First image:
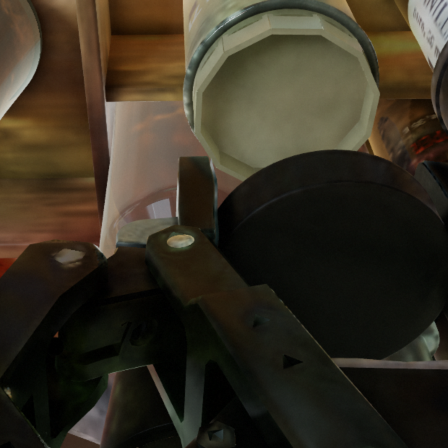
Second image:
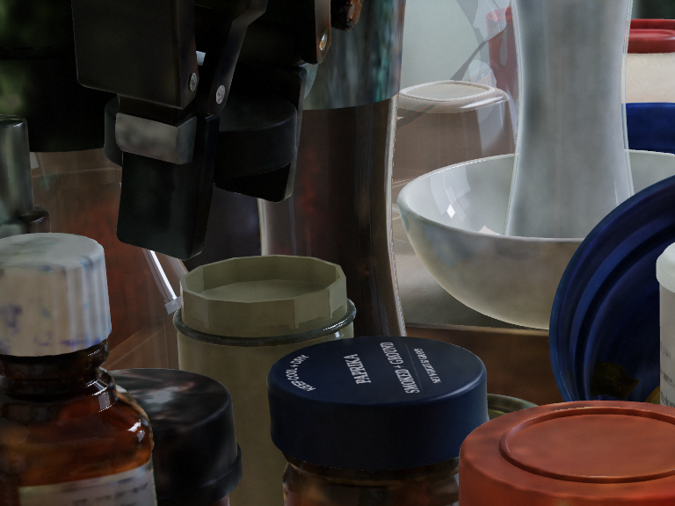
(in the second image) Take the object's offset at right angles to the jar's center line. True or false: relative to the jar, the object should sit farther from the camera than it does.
False

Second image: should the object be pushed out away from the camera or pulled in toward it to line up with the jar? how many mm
pulled in toward the camera, 1.8 mm

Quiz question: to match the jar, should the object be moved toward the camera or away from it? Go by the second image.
Toward it

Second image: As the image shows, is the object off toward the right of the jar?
No

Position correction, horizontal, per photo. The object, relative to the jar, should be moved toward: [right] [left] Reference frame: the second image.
Right

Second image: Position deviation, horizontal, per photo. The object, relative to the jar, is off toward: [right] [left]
Left

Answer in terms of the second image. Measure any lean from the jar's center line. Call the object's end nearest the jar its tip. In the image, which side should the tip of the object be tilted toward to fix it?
Right

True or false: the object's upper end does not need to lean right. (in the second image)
true

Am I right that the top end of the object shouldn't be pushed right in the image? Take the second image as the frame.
Yes

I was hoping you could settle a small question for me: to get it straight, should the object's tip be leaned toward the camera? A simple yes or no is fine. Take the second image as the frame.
Yes

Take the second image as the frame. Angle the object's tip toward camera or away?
toward

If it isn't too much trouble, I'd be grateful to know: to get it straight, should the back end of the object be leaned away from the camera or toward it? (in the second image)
Away
